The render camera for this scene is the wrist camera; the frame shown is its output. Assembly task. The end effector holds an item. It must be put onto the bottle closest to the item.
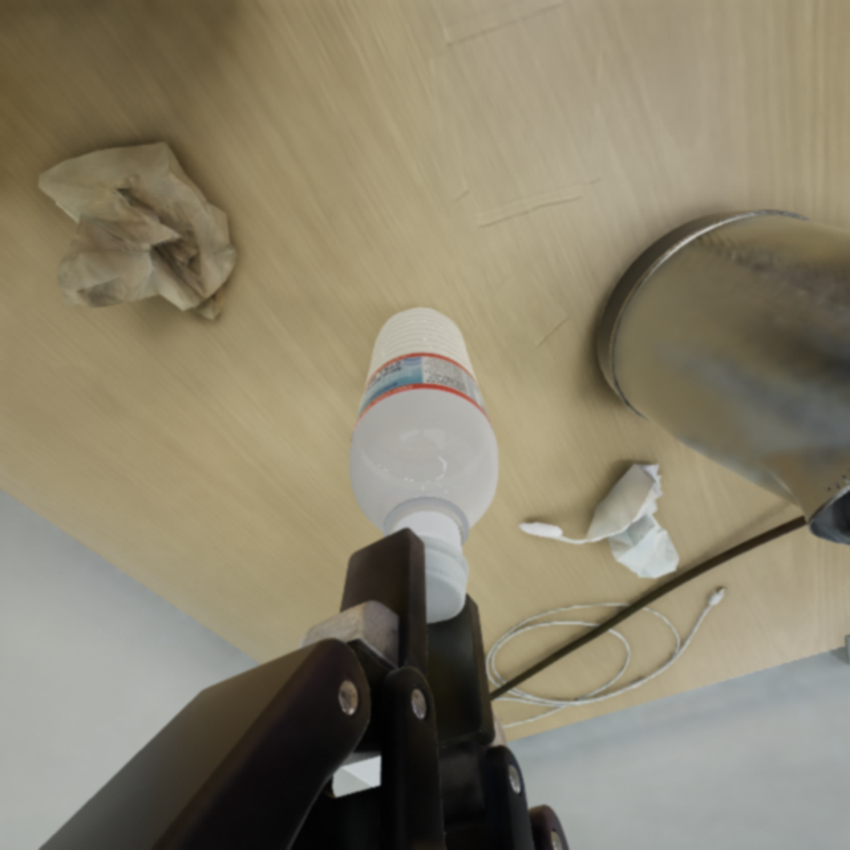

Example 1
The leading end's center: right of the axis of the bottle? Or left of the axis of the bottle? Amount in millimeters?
1.5 mm left
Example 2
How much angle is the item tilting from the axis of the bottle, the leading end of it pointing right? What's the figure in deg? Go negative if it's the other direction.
+9
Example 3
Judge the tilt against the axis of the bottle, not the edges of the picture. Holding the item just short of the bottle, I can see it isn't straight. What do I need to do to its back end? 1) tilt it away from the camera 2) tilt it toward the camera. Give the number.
2
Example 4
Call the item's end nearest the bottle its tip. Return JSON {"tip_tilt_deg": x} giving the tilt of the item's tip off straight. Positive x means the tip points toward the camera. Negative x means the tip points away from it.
{"tip_tilt_deg": 4}
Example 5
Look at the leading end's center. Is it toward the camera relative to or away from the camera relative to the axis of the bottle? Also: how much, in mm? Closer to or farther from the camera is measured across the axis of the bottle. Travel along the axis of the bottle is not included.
0.1 mm toward
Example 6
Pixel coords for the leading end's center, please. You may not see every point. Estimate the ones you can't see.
[422, 565]
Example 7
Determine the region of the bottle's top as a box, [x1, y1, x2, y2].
[392, 531, 462, 580]
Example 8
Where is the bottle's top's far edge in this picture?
[427, 580]
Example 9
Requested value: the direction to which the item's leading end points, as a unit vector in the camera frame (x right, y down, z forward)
[0.13, -0.57, 0.81]
